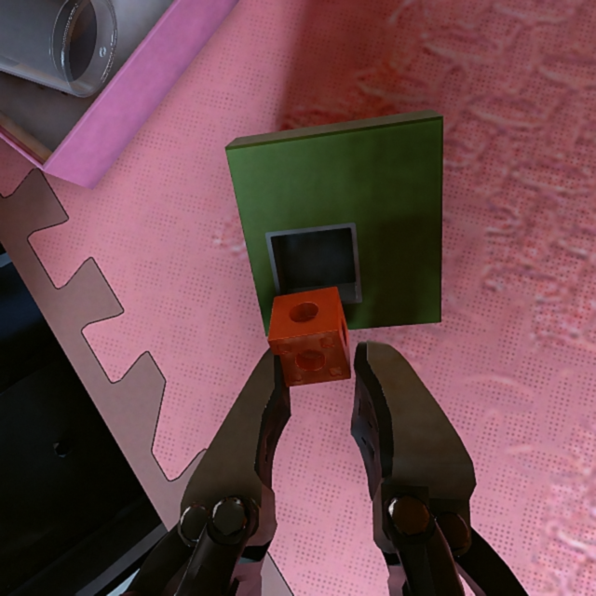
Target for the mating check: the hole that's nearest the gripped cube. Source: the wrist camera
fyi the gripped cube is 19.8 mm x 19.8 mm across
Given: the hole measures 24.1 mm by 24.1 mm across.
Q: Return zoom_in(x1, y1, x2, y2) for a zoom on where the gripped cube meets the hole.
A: zoom_in(150, 190, 390, 430)
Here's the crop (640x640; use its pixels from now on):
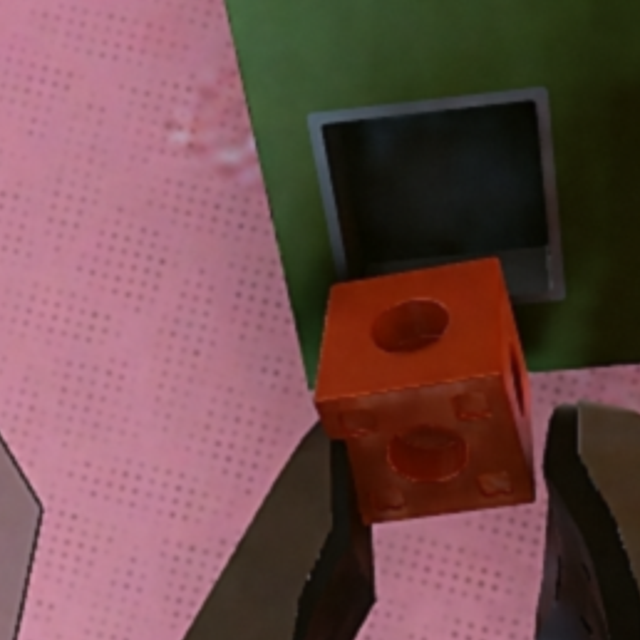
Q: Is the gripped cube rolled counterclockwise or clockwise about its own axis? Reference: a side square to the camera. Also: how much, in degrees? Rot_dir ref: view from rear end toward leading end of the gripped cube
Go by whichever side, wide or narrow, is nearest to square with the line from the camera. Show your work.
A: Across its leading end, its midline runs from (353, 346) to (514, 320)
Square to the camera, that would run from (349, 330) to (516, 337)
So it's rolled about 15° counterclockwise
=> 15 deg counterclockwise
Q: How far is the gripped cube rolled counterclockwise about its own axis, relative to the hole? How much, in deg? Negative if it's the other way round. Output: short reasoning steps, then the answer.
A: Across its leading end, its midline runs from (353, 346) to (514, 320)
Matched to the hole, that would run from (351, 340) to (515, 326)
So it's rolled about 6° counterclockwise
=> 6
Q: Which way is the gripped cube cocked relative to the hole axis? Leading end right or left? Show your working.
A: Leading end at (432, 333)
10 mm back along its center line: (430, 391)
If it were straight, that would be at (428, 380)
The difference has a component of 2.6 px right
At about 8.95 px/mm, that's 2.6 / 8.95 = 0.3 mm
Its rear end leans asin(0.3 / 10) = 2° that way, so its leading end points left
=> left
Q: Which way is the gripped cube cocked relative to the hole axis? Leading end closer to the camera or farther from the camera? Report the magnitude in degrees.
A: 9 deg closer
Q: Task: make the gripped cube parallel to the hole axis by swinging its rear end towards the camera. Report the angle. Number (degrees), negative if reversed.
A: 9
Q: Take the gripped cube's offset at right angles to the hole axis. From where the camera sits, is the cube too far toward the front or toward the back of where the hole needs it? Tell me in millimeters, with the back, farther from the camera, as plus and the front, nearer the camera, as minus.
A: +14.5 mm
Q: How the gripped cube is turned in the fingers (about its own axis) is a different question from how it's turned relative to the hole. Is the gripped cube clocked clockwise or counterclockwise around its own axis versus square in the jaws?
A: counterclockwise
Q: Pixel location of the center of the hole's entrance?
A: (440, 210)
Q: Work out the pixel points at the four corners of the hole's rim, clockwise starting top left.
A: (320, 124), (535, 99), (553, 291), (354, 309)
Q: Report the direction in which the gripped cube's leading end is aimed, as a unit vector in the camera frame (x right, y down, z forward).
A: [0.05, -0.62, 0.78]
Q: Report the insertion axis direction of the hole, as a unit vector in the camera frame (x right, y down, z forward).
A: [0.07, -0.48, 0.87]
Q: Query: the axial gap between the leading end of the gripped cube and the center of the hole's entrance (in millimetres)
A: 3.7
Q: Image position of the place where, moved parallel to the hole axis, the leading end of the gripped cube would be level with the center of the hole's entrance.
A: (434, 318)
